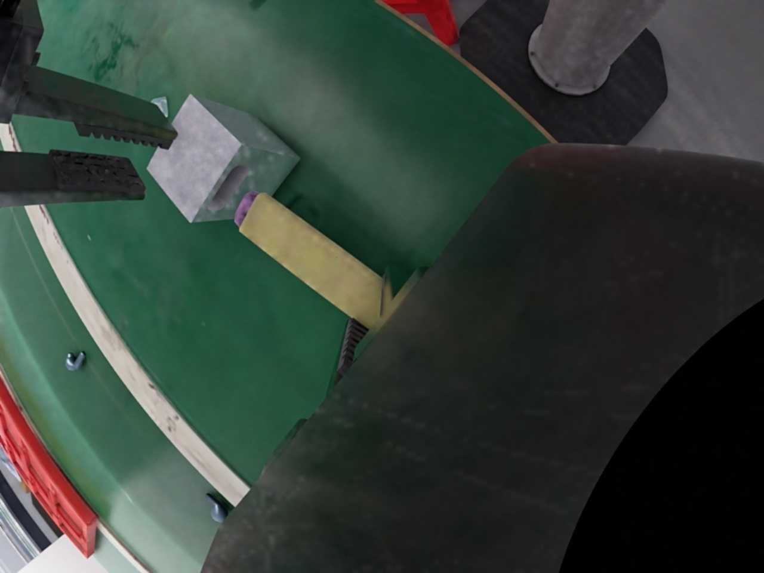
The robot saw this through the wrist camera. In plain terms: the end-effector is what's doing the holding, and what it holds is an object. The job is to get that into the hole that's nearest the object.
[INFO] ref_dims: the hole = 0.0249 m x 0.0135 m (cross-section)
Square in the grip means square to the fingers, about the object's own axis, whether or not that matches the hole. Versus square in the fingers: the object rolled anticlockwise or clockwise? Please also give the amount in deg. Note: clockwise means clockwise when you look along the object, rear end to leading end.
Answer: 1.1 deg clockwise

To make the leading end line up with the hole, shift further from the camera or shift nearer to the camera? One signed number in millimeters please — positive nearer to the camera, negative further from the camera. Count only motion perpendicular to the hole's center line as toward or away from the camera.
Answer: -1.8

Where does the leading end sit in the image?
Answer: (242, 204)

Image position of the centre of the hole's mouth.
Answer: (228, 188)

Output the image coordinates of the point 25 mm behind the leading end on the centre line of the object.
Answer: (286, 237)

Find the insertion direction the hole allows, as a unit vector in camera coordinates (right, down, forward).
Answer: [-0.71, -0.70, 0.03]

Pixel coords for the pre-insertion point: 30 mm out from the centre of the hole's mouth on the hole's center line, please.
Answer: (272, 234)

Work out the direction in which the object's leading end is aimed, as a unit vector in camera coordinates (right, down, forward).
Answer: [-0.80, -0.59, 0.02]

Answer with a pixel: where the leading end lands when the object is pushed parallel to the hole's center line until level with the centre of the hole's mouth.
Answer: (226, 187)

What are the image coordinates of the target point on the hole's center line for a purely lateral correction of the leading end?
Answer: (244, 205)
